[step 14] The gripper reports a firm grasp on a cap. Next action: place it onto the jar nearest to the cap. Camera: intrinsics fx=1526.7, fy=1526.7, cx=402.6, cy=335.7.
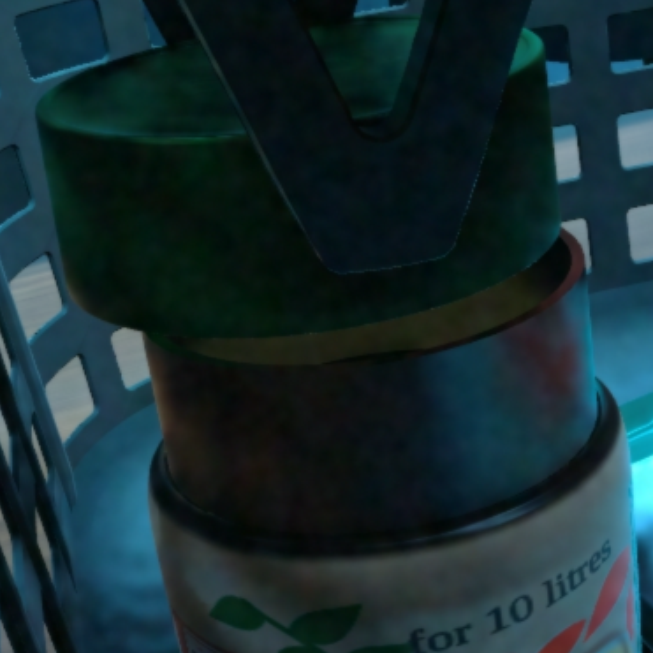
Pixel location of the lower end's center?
(314, 242)

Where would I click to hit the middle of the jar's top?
(360, 276)

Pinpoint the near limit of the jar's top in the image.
(377, 365)

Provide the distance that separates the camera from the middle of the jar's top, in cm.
20.2 cm

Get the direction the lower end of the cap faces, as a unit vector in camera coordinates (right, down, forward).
[0.11, 0.92, 0.38]

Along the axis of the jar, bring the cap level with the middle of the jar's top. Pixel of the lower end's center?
(317, 264)

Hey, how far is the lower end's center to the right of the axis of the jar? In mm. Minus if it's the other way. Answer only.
-5.5

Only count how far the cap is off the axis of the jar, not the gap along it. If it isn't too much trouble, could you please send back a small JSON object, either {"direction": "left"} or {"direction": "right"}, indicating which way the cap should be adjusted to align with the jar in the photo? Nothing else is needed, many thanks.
{"direction": "right"}

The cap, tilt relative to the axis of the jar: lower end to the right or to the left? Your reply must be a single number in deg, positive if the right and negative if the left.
-0.8

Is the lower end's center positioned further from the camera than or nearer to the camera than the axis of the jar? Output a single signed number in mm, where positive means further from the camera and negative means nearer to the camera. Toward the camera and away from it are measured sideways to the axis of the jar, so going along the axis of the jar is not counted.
+7.3

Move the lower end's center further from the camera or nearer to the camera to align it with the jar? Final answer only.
nearer
